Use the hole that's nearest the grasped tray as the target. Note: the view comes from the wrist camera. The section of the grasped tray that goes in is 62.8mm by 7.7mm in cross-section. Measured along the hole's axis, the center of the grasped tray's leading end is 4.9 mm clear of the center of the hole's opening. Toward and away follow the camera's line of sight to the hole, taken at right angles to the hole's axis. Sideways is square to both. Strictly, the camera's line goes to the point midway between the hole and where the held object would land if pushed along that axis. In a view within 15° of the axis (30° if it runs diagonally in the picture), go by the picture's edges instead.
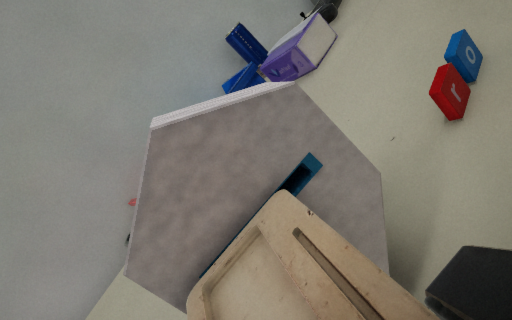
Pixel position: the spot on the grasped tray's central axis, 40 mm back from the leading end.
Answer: (264, 299)
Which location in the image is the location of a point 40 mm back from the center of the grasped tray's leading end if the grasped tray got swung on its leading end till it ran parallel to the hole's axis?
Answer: (266, 301)
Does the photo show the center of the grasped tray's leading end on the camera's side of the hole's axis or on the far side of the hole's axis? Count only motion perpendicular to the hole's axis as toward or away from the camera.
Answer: far side
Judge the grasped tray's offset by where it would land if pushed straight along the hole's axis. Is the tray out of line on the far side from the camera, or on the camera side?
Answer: On the far side from the camera, 2 mm.
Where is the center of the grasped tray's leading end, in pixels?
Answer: (239, 245)
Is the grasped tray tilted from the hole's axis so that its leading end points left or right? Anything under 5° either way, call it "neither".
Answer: neither
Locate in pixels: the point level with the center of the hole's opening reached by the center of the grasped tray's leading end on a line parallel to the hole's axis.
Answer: (237, 240)
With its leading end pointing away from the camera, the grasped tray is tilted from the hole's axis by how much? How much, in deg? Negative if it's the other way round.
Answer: 1.1
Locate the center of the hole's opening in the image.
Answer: (261, 220)
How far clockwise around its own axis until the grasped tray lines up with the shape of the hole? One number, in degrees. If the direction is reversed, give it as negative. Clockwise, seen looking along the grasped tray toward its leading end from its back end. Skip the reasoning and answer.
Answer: 0.7
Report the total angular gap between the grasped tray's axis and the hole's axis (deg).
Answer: 1.2°
